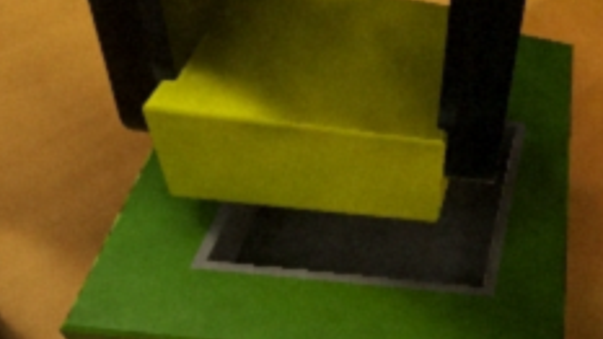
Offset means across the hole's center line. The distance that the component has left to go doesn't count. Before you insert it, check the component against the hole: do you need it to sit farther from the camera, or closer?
Closer

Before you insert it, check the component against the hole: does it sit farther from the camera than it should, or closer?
Farther

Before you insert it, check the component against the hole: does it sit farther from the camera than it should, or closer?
Farther

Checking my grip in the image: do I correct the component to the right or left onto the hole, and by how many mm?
Right, 5 mm

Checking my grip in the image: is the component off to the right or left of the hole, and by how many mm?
Left, 5 mm

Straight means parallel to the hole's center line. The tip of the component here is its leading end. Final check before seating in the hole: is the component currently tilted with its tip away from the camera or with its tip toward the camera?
It is tilted with its tip 5° toward the camera.

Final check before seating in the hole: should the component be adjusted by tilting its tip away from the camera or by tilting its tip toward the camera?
It should be adjusted by tilting its tip 5° away from the camera.

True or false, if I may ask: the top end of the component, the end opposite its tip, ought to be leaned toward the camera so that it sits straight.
True
